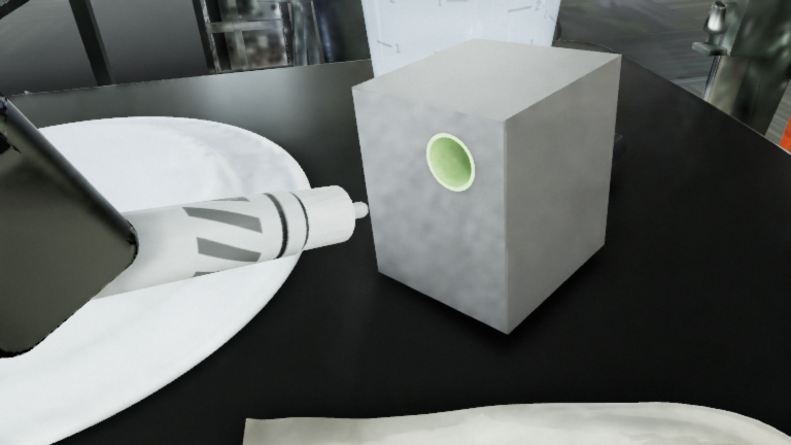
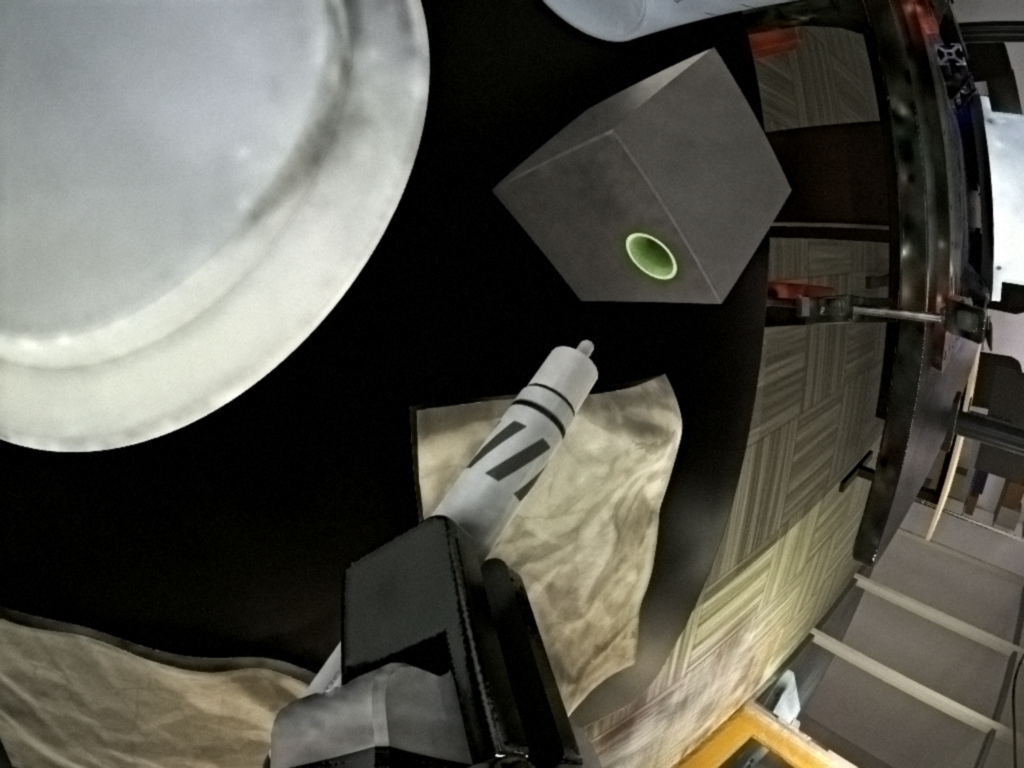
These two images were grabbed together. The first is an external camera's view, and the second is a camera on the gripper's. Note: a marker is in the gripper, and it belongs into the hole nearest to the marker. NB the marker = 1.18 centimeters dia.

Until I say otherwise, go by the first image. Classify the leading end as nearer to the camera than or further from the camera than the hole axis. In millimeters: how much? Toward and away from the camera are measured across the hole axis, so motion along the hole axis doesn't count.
Nearer, 1.6 mm
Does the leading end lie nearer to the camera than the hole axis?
Yes
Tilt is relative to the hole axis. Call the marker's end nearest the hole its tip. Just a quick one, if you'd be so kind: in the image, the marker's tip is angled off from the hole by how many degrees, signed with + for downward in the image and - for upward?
+15°
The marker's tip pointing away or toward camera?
away
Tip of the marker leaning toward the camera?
No
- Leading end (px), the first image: (366, 208)
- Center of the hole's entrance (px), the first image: (449, 162)
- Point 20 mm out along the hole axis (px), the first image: (389, 197)
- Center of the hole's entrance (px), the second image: (650, 256)
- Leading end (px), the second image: (589, 342)
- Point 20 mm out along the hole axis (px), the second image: (603, 313)
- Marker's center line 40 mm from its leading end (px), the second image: (486, 496)
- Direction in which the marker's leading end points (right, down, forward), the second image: [0.53, -0.71, 0.46]
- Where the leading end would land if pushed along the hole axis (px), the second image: (656, 259)
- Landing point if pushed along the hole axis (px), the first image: (453, 158)
